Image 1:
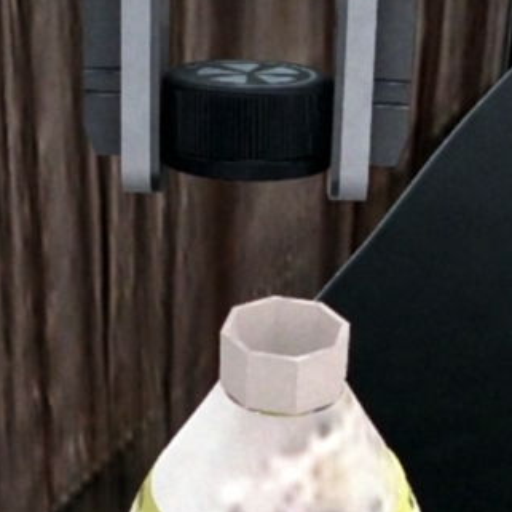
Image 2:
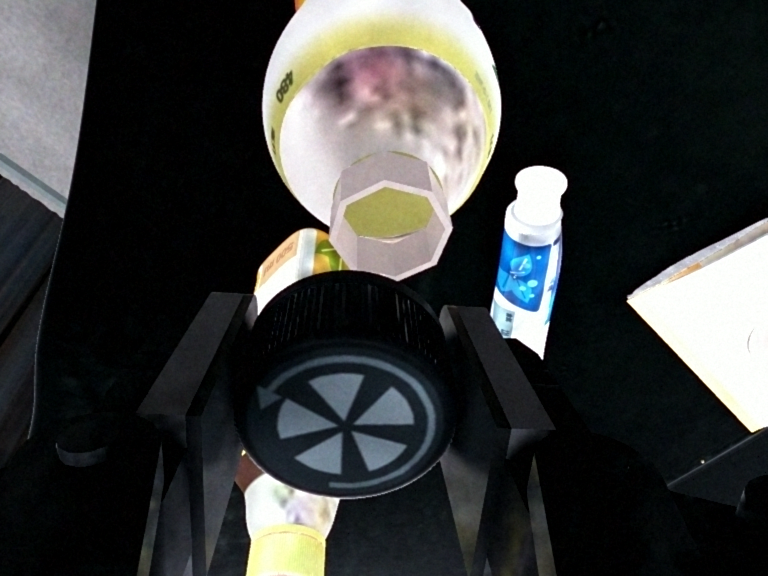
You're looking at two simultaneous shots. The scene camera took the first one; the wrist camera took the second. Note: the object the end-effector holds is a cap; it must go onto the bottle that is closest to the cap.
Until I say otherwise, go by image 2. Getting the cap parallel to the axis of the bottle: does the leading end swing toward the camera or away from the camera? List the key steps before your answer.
If it were straight, the cap would be seen about 47° from end-on
It's seen about 37° from end-on
Its tail end leans 47 - 37 = 10° toward the camera, so its leading end points away from the camera
Answer: Toward
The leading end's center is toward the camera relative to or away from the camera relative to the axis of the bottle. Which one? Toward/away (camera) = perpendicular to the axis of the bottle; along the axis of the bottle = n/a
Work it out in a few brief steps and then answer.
Image 2: leading end at (348, 355), bottle at (390, 234)
Image 1: leading end at (247, 160), bottle at (286, 327)
Let g be the gap along the axis, d the offset away from image 2's camera, and s the offset to the right in image 2
s ≈ -8.1 mm
In image 2 it looks 18.9 mm out along the axis: 0.57 g + 0.82 d + 0.05 s = 18.9
In image 1 it looks 30.6 mm out along the axis: 0.87 g - 0.49 d + 0.05 s = 30.6
Solving: g = 35.1 mm, d = -0.9 mm
Answer: Toward
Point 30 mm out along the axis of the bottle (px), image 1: (290, 188)
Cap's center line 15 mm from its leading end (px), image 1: (248, 79)
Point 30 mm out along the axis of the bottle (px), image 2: (397, 336)
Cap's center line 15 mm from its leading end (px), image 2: (346, 420)
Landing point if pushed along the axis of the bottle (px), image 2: (351, 231)
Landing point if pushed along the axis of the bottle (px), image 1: (244, 325)
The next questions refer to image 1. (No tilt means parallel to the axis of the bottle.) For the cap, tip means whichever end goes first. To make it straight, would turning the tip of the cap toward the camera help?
No
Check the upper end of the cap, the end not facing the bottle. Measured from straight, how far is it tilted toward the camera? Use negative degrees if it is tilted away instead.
-10°
